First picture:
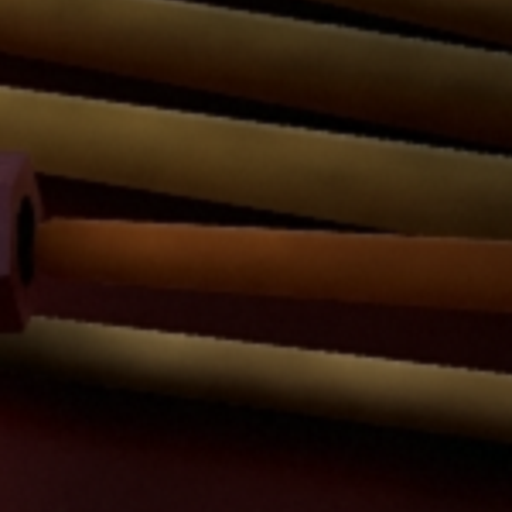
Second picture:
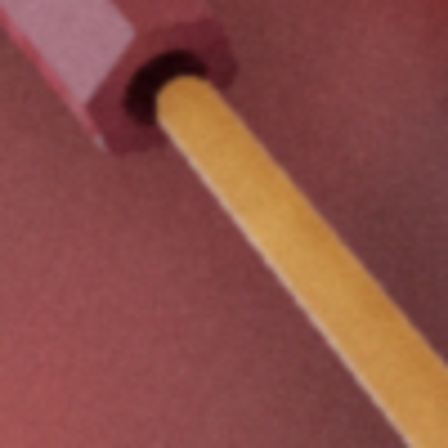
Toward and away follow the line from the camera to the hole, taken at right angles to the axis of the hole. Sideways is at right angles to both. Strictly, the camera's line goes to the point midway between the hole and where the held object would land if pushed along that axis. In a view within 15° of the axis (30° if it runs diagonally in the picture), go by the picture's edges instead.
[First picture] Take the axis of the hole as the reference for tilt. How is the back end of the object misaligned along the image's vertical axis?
Tilted down
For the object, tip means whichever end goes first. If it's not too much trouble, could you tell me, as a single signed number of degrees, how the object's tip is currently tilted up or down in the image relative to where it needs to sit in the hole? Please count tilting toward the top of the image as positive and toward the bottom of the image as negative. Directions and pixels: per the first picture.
+4°
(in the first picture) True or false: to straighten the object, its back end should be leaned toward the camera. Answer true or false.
false
